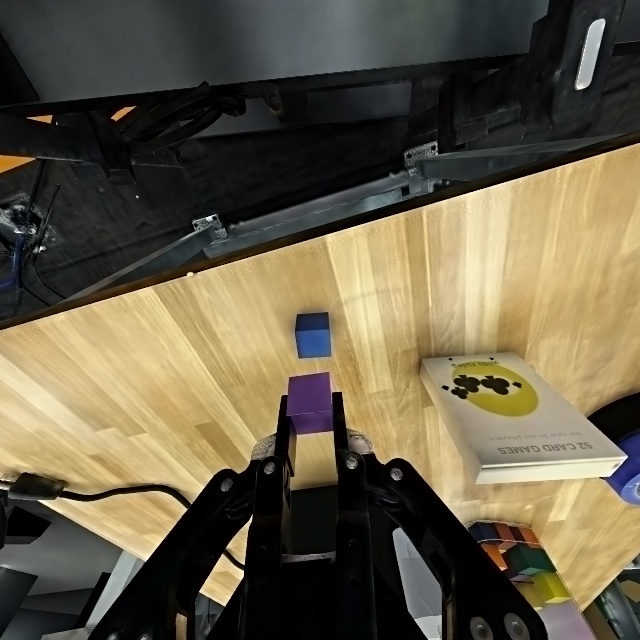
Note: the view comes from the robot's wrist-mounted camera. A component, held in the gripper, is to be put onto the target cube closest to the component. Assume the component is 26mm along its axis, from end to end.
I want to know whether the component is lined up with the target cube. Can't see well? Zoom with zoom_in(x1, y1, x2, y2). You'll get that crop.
zoom_in(240, 310, 380, 450)
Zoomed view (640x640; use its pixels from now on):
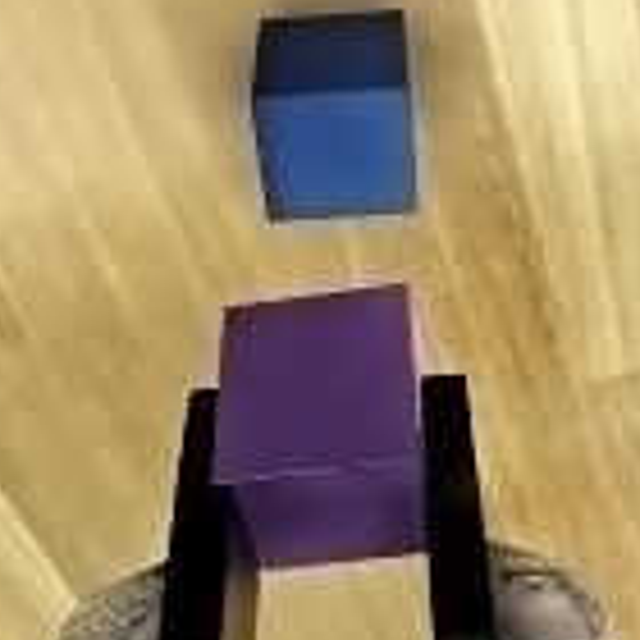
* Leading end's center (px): (333, 344)
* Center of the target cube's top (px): (336, 158)
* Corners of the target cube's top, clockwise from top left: (247, 97), (412, 86), (419, 215), (266, 225)
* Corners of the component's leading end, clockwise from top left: (222, 305), (407, 280), (435, 380), (268, 401)
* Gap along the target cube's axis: 33 mm
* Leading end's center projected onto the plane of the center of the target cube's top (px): (335, 200)
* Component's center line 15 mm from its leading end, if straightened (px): (332, 428)

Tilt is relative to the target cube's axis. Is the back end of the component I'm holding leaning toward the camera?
No.

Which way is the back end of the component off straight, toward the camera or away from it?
Away from the camera, by 12°.

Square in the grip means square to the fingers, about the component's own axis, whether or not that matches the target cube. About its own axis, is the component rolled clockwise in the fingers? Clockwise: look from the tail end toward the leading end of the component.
No

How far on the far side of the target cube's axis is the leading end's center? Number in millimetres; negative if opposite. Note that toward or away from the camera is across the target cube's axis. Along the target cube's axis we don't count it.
+9

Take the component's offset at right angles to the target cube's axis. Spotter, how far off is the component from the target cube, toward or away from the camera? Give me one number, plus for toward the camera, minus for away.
-9 mm

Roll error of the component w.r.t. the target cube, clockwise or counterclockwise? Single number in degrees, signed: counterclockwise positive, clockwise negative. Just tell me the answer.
+7

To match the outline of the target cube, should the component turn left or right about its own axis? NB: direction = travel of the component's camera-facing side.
Right
